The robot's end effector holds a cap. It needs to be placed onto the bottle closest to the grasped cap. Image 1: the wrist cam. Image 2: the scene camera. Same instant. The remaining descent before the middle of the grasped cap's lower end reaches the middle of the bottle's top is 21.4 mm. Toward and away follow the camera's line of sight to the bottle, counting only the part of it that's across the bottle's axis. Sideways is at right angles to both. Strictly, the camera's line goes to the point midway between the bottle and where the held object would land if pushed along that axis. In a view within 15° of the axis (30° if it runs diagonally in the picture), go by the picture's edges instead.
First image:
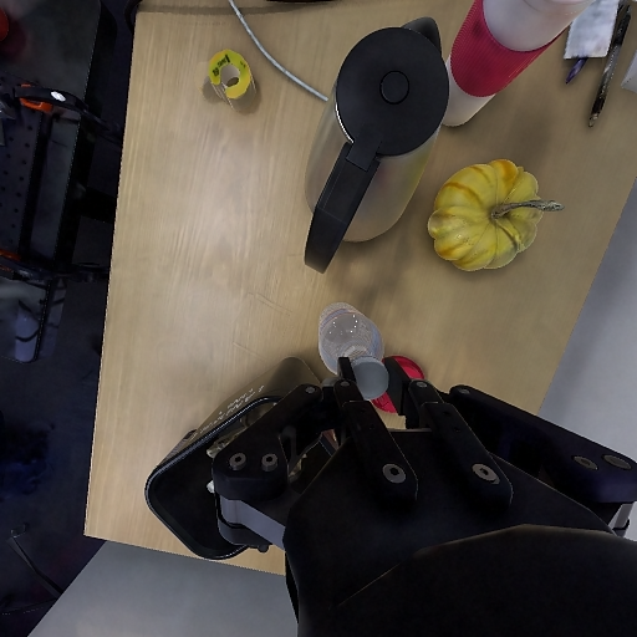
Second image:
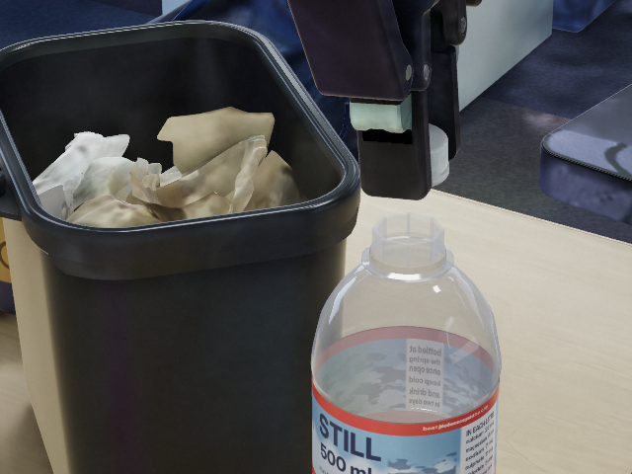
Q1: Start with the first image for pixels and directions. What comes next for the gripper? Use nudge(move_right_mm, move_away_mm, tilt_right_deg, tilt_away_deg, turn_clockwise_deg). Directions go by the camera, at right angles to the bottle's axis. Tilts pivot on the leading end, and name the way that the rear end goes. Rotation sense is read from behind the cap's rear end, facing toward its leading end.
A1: nudge(-0.6, -1.7, 0, 1, 0)
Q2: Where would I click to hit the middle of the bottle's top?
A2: [358, 362]
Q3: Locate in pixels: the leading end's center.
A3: [365, 374]
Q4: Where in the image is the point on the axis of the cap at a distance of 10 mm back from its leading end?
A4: [368, 379]
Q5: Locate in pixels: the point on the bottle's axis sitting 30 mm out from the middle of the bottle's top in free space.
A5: [365, 377]
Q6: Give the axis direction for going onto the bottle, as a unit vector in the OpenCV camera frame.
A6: [0.01, -0.16, 0.99]
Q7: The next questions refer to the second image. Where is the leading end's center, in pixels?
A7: [404, 170]
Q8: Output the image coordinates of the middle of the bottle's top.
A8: [408, 228]
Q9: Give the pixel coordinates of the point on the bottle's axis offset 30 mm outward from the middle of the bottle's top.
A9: [409, 145]
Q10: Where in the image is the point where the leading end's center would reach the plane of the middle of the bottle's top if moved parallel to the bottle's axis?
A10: [403, 229]
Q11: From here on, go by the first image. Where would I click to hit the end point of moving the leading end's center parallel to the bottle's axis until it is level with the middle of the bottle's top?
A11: [360, 363]
